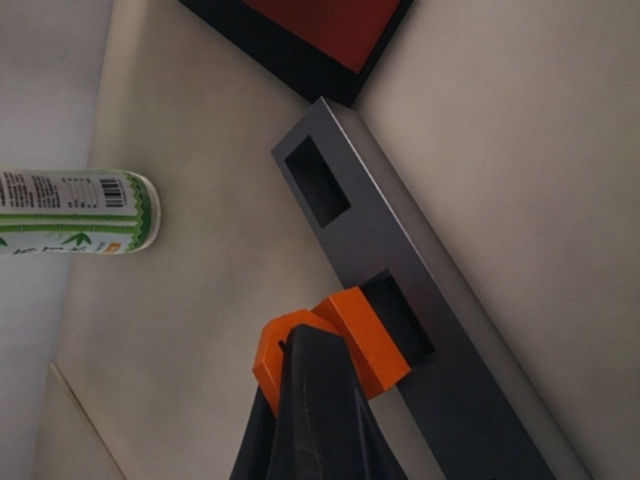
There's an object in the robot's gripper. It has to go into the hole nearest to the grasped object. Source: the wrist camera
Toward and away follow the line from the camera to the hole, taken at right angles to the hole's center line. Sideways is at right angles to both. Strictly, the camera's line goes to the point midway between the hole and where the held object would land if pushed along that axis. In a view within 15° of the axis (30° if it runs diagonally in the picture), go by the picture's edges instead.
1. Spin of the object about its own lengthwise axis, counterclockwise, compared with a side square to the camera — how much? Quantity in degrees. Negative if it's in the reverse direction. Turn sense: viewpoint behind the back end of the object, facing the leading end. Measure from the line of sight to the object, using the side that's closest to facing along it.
4
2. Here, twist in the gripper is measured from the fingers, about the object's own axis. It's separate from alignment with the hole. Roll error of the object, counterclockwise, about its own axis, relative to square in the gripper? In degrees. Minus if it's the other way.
3
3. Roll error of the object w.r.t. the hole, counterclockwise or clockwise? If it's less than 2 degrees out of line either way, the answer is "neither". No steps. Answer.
counterclockwise
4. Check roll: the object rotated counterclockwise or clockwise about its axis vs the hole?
counterclockwise
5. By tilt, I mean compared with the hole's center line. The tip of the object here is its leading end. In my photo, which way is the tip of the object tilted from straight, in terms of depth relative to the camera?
Toward the camera
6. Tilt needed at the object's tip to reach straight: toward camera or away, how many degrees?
Away, 4°
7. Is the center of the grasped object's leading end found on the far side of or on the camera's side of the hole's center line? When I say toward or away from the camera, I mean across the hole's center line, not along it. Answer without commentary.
far side
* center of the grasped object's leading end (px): (369, 335)
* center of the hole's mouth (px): (394, 322)
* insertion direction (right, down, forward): [0.58, -0.05, 0.81]
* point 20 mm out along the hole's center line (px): (372, 334)
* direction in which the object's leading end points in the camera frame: [0.62, -0.08, 0.78]
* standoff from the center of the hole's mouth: 2 mm
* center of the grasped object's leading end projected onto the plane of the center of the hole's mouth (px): (371, 334)
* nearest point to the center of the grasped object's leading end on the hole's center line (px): (392, 323)
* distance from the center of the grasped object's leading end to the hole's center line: 13 mm
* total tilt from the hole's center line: 4 degrees
